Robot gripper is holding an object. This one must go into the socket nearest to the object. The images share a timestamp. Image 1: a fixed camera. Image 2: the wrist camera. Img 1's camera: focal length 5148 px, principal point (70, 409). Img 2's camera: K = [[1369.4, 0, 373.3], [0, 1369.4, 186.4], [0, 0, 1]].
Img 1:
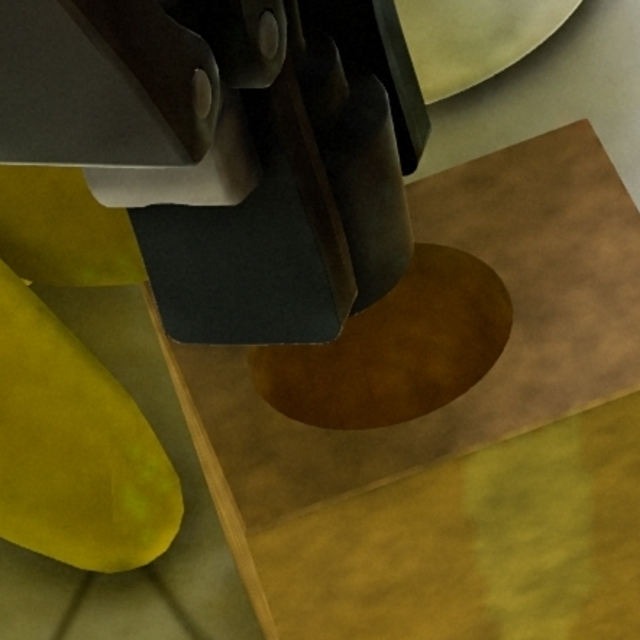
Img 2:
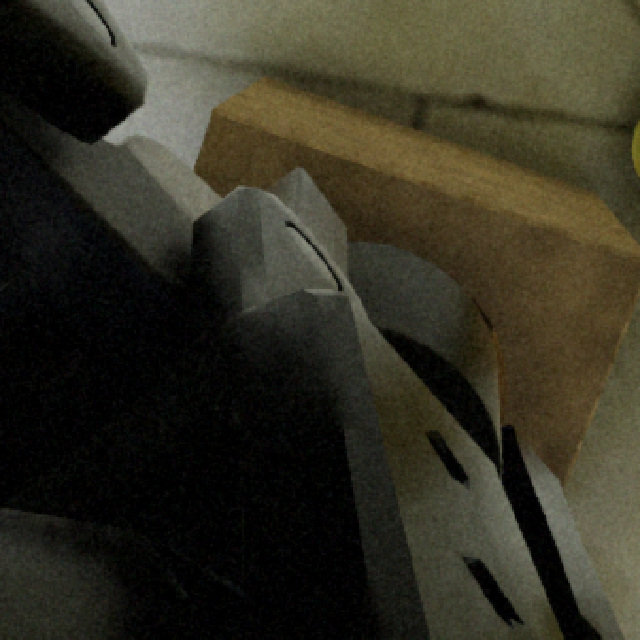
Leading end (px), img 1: (300, 260)
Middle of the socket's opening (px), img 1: (379, 334)
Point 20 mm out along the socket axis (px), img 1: (341, 208)
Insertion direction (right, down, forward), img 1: [0.26, 0.72, 0.65]
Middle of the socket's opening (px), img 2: (357, 390)
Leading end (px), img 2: (356, 373)
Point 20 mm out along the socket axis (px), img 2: (347, 452)
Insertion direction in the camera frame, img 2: [0.03, -0.15, 0.99]
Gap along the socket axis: 16.2 mm
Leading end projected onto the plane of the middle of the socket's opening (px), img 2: (363, 330)
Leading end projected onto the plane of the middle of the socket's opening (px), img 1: (331, 361)
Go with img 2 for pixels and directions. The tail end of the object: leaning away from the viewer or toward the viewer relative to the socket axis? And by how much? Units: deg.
Away, 5 degrees
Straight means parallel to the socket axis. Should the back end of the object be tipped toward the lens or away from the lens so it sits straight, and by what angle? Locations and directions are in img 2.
Toward the lens, 5°
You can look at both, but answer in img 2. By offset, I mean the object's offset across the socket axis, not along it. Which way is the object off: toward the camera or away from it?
Toward the camera, 6.6 mm.
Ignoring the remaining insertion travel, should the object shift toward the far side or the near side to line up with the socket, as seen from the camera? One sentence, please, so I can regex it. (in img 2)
It should shift toward the far side.
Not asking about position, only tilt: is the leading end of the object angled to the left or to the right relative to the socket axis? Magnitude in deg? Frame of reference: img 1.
Left, 5 degrees
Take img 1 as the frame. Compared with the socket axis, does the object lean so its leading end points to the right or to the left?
Left
